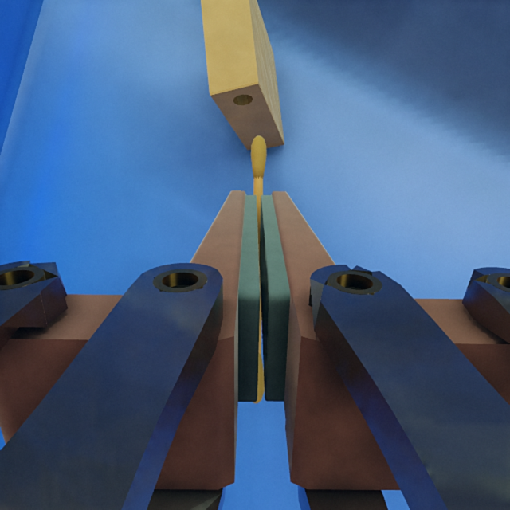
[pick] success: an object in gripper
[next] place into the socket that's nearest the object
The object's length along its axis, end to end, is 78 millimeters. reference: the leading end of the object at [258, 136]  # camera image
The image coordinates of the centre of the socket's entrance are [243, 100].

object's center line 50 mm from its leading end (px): [257, 301]
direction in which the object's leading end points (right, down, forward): [0.01, -0.99, 0.15]
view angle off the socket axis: 59°
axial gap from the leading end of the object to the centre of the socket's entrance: 13.5 mm
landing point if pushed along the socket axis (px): [254, 96]
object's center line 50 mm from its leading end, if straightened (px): [277, 300]

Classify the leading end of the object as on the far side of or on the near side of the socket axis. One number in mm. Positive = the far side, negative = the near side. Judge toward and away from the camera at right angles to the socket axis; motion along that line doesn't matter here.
-1.4

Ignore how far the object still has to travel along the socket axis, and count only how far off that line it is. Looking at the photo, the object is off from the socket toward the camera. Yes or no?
Yes

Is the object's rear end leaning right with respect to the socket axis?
no

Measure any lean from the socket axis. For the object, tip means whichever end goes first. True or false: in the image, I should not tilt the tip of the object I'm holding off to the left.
False

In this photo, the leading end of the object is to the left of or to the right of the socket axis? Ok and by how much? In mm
right, 3.6 mm

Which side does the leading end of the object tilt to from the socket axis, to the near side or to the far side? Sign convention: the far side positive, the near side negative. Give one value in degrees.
0

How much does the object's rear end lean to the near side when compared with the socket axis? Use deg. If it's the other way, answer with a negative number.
0
